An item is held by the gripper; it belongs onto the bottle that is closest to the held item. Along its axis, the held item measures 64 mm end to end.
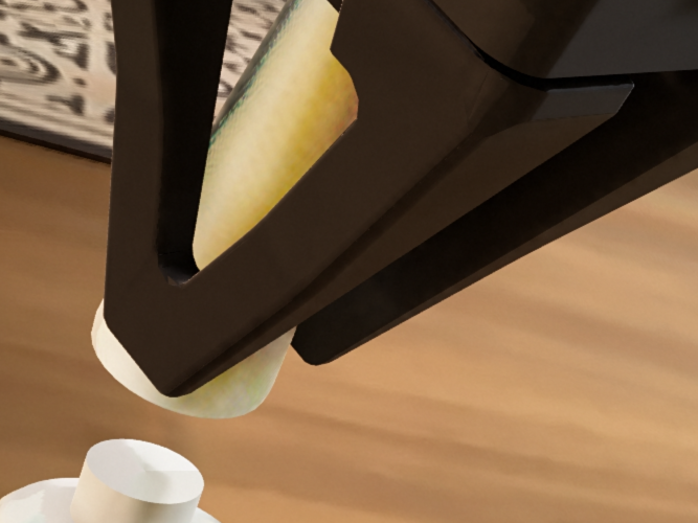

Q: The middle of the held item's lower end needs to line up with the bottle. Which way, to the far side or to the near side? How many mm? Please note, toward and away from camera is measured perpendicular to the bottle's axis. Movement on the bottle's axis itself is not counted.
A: 0.7 mm to the near side
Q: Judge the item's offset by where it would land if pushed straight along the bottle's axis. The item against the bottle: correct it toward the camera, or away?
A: toward the camera
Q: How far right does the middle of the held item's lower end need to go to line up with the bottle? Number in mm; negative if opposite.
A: 0.2
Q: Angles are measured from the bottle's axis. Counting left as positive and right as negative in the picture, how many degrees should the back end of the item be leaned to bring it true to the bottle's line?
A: 5°
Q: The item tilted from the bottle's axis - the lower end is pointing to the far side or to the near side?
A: far side
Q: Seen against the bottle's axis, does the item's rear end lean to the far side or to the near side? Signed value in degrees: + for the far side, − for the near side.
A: -9
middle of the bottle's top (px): (145, 470)
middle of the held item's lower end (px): (180, 359)
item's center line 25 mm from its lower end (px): (252, 204)
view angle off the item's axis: 56°
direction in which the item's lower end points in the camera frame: [-0.43, 0.75, 0.50]
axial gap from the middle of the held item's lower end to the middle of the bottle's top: 16.4 mm
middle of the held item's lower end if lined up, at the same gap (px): (181, 362)
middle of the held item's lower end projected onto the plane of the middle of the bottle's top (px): (145, 467)
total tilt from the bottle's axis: 10°
